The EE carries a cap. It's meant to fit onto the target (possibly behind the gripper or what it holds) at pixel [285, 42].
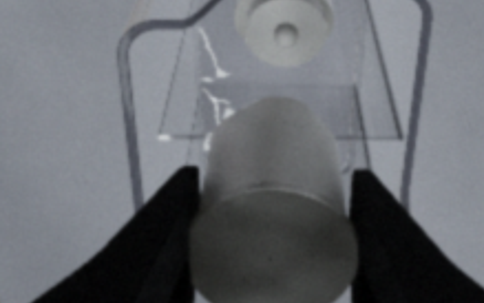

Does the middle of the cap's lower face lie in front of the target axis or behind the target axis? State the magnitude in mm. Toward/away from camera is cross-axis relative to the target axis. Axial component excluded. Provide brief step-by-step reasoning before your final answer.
Leading end at [273, 151], target at [285, 42]
Gap along the axis ≈ 33.1 mm
Pushed straight on, it lands at [275, 54]
Its miss has a component of 11.9 px away from the viewer
Scale that way ≈ 3.68 px/mm
Offset = 11.9 / 3.68 = 3.2 mm
So: behind, 3.2 mm

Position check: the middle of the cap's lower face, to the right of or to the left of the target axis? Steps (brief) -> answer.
Leading end at [273, 151], target at [285, 42]
Gap along the axis ≈ 33.1 mm
Pushed straight on, it lands at [275, 54]
Its miss has a component of 10.8 px to the left
Scale that way ≈ 4.34 px/mm
Offset = 10.8 / 4.34 = 2.5 mm
So: left

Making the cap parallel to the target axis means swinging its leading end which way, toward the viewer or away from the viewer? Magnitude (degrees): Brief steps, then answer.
Leading end at [273, 151]
20 mm back along its center line: [272, 229]
If it were straight, that would be at [272, 235]
The difference has a component of 6.0 px toward the viewer
At about 4.5 px/mm, that's 6.0 / 4.5 = 1.3 mm
Its rear end leans asin(1.3 / 20) = 4° that way, so its leading end points away from the viewer
So: toward, 4 degrees
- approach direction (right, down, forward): [-0.01, -0.45, 0.89]
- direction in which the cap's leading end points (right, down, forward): [-0.01, -0.39, 0.92]
